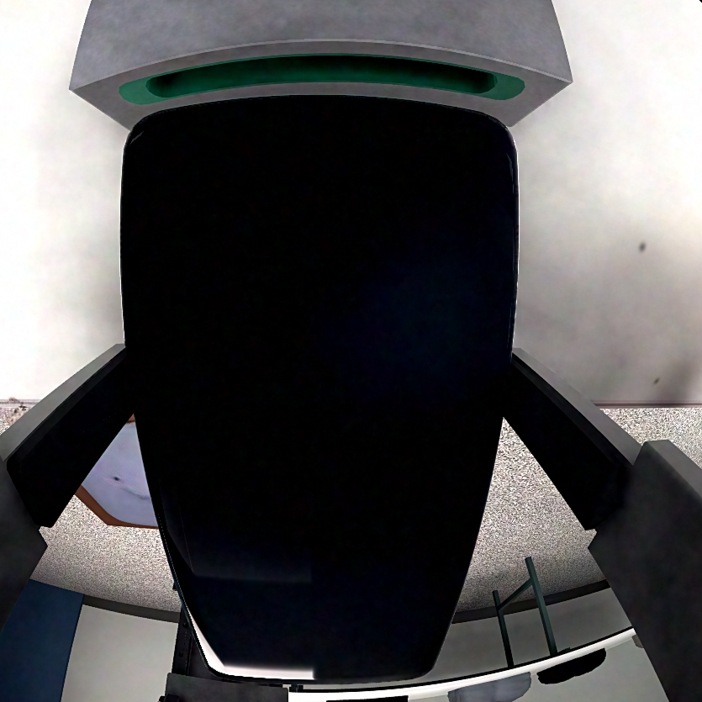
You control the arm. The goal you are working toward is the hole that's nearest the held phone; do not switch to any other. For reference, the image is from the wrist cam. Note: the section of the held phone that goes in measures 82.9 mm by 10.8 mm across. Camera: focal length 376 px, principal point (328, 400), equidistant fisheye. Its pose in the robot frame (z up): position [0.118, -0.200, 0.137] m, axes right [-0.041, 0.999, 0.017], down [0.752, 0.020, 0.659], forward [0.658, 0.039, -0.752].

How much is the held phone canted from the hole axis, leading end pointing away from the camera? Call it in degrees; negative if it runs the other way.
-1
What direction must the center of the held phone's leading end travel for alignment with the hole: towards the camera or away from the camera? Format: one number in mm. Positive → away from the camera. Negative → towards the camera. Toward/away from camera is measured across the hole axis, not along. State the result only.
7.6
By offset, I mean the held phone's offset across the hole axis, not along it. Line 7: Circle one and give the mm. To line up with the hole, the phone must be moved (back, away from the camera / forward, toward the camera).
Back, away from the camera, 7.6 mm
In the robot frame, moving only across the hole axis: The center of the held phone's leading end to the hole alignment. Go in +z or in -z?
-z
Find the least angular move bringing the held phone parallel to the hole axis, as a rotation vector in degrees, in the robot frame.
[0, -1, 1]
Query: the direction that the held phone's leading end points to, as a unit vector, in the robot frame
[-0.92, -0.02, -0.39]
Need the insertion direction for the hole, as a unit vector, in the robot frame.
[-0.91, -0.04, -0.41]
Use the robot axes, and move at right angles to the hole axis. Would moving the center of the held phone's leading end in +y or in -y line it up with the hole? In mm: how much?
+y, 0.3 mm
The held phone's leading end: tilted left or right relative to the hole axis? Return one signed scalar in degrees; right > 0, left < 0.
1
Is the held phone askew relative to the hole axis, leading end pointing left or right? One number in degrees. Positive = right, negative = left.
1
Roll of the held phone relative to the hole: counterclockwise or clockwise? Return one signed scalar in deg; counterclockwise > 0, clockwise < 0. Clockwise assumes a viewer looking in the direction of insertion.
-1
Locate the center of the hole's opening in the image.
(321, 68)
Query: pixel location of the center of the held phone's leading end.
(320, 97)
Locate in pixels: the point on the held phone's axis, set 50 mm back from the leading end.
(318, 334)
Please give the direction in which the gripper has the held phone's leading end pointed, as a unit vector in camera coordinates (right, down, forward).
[0.01, -0.95, -0.31]
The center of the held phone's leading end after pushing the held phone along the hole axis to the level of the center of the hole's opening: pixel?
(320, 51)
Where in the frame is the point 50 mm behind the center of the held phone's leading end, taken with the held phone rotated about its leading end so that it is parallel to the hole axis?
(322, 335)
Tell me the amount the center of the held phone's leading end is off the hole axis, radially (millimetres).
7.6 mm
